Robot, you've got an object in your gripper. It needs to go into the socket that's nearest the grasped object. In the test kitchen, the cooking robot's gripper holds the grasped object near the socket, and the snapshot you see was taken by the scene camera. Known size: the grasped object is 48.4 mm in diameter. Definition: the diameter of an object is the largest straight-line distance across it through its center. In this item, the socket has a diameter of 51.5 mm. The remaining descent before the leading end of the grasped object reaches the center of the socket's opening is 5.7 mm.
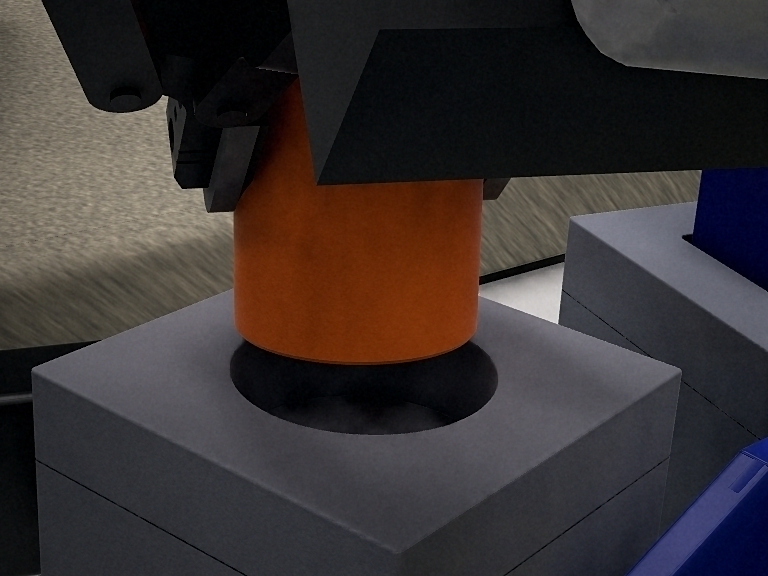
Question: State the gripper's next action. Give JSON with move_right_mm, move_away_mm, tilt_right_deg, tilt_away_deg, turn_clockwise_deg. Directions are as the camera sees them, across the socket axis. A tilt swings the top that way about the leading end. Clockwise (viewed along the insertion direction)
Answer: {"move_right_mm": 2.1, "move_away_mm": -8.1, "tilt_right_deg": 2, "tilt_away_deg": -6, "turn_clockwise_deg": 0}
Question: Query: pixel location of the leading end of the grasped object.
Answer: (355, 324)
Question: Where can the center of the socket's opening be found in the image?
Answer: (364, 368)
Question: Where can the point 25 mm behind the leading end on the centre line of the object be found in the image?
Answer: (358, 202)
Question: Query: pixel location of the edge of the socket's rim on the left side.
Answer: (230, 362)
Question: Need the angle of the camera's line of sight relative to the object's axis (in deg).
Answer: 71°
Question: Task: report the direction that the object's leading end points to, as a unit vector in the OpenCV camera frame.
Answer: [-0.02, 0.96, 0.30]
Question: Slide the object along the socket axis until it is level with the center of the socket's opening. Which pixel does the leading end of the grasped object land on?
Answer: (354, 350)
